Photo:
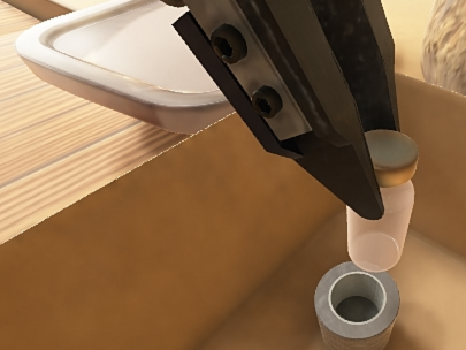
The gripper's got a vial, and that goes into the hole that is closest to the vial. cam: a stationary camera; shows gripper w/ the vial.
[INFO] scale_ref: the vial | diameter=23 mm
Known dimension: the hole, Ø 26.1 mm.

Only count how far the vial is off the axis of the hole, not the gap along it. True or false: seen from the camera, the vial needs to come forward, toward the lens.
True

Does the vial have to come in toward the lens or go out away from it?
in
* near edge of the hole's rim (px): [355, 322]

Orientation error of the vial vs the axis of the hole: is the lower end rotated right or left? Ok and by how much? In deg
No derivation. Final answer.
right, 0.6 degrees

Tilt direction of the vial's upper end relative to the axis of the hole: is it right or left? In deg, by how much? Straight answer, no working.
left, 0.6 degrees
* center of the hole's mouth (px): [357, 296]
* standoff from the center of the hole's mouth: 26 mm
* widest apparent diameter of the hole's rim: 54 px
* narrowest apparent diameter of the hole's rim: 49 px
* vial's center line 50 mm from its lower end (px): [384, 153]
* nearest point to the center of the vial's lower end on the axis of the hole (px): [358, 269]
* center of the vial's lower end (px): [374, 251]
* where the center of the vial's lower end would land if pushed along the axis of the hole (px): [371, 279]
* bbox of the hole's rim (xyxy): [330, 273, 384, 322]
